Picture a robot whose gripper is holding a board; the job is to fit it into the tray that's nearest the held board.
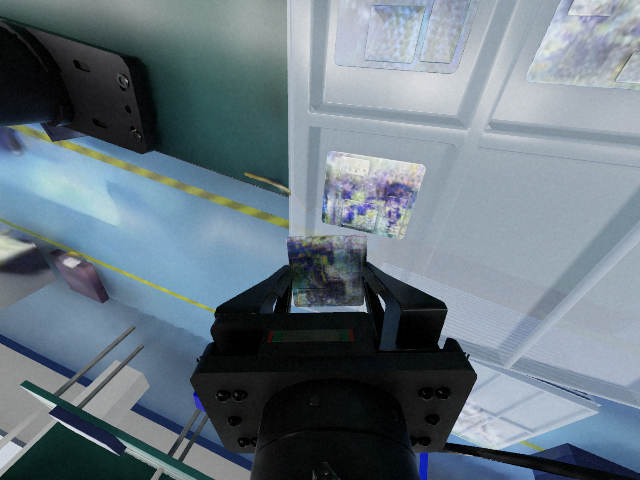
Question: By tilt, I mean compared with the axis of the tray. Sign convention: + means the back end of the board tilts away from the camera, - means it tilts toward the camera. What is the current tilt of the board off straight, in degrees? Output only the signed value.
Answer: -9
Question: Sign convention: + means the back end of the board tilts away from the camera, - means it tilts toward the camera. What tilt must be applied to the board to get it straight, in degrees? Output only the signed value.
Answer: +9
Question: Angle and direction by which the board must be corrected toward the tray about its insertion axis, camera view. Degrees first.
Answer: 7° clockwise
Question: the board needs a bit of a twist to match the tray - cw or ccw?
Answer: cw
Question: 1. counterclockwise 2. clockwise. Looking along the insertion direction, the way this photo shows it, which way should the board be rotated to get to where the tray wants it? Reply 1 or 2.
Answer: 2
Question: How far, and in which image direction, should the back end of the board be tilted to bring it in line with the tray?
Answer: 15° to the left
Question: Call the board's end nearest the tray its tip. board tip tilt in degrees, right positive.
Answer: -15
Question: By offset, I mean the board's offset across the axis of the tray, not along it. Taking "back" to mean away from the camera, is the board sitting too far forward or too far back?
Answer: too far back
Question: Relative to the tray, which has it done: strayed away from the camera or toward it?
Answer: away
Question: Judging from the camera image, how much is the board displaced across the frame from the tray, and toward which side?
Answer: 15 mm toward the left
